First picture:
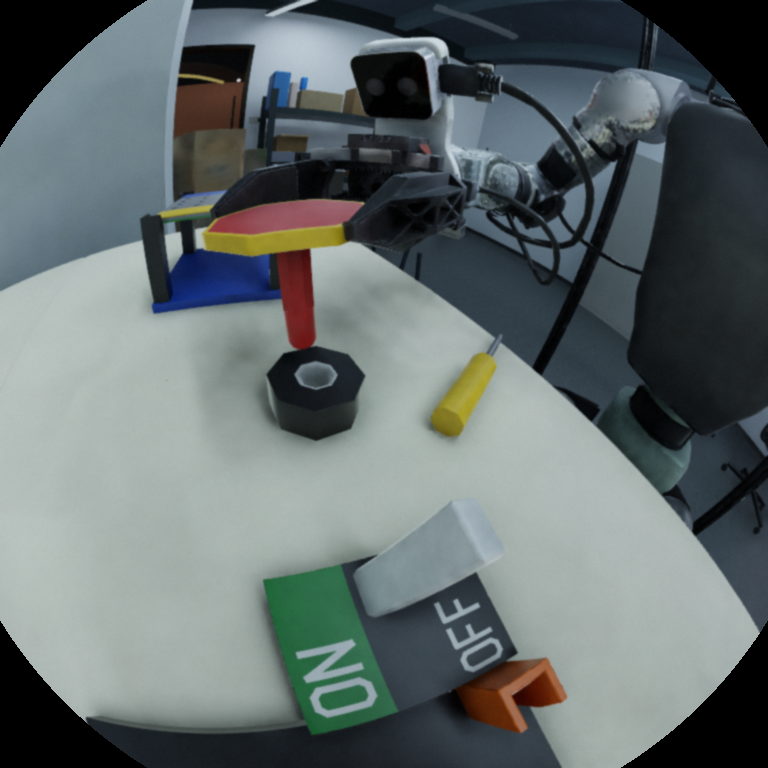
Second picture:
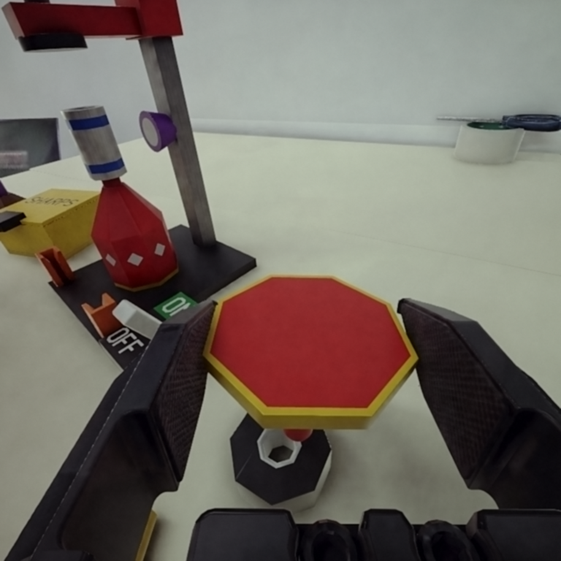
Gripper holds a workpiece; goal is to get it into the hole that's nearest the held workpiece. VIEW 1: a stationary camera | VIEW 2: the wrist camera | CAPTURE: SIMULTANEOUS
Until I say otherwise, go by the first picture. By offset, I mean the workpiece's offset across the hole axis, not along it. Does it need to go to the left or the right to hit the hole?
right
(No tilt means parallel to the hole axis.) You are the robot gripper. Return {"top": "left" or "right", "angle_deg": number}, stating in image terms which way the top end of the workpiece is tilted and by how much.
{"top": "left", "angle_deg": 6}
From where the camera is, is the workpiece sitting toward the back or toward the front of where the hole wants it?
back
